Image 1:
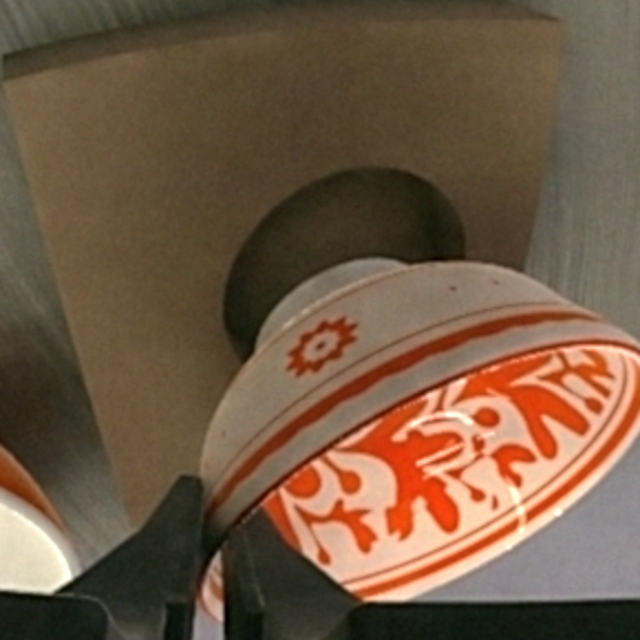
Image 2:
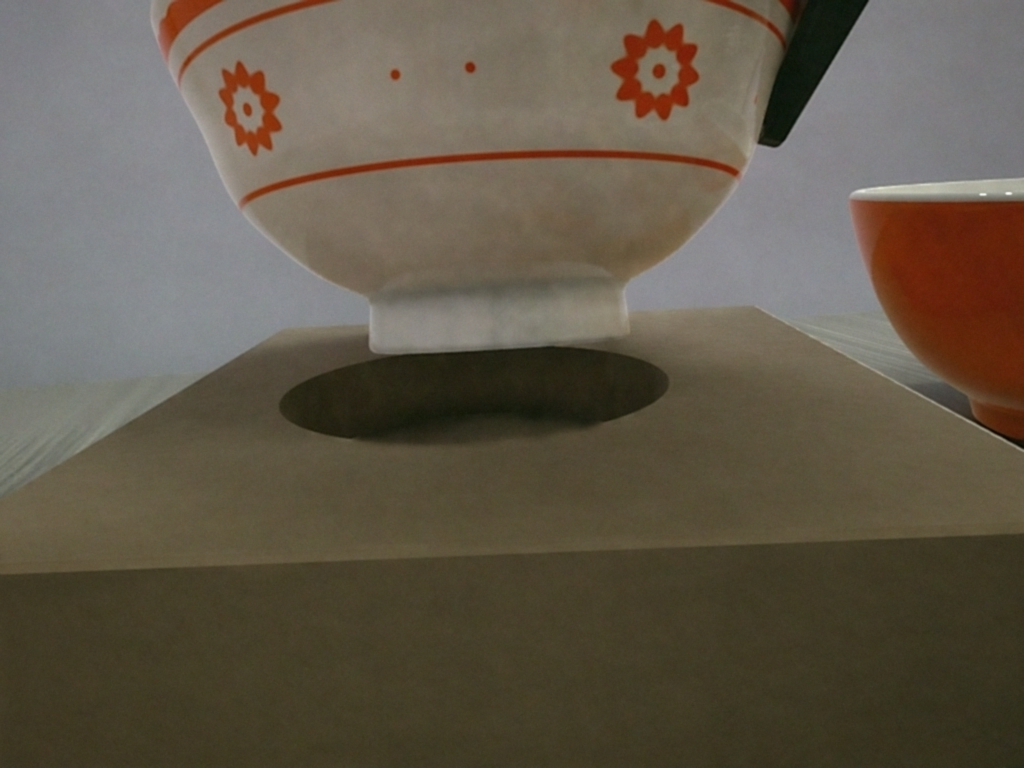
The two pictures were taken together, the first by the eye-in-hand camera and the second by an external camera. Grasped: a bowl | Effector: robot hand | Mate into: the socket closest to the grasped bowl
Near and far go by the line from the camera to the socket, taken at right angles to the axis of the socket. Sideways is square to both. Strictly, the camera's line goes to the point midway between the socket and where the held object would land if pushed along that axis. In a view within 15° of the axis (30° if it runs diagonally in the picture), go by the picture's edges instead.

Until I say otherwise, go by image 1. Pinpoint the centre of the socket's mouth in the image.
[351, 290]
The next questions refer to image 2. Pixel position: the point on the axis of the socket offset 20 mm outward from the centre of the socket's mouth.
[468, 277]
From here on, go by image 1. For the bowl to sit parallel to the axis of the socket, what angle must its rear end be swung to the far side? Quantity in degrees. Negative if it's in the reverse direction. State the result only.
-9
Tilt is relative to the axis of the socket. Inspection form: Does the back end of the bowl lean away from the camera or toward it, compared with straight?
The back end leans 9° away from the camera.
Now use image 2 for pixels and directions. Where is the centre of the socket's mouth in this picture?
[475, 383]
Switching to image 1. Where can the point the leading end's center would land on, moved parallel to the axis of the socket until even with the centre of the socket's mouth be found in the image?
[335, 317]
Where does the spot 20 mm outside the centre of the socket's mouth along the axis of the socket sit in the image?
[385, 334]
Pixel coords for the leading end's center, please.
[343, 329]
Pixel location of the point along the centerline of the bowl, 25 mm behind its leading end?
[383, 401]
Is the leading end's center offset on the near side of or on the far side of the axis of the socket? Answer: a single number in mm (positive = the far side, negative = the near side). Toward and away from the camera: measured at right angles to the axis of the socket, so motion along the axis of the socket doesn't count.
4.7
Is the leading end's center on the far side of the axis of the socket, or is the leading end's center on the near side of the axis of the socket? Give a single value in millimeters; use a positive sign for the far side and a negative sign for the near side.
4.7
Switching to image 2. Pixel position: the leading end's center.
[500, 345]
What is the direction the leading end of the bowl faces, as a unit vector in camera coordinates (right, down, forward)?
[0.06, 1.00, 0.08]
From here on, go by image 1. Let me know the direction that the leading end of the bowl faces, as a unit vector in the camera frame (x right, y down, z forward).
[-0.29, -0.80, 0.52]
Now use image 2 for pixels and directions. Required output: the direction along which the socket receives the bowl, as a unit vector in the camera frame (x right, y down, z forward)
[0.05, 0.97, 0.24]
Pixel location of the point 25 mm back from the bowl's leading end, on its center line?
[492, 216]
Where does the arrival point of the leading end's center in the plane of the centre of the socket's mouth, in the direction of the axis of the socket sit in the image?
[501, 372]
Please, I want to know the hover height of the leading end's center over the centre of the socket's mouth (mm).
5.5
